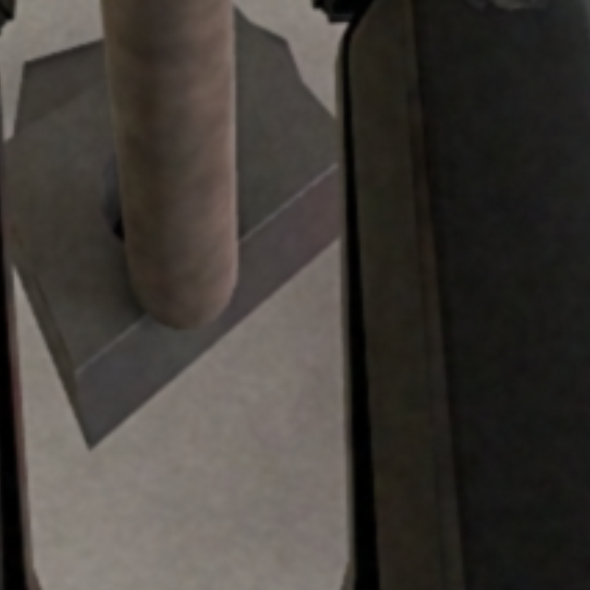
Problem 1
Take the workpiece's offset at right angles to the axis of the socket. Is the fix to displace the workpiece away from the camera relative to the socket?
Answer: Yes

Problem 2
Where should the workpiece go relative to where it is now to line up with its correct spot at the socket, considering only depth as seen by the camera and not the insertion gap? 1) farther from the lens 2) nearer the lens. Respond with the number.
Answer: 1

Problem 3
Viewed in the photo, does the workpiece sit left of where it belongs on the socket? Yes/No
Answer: No
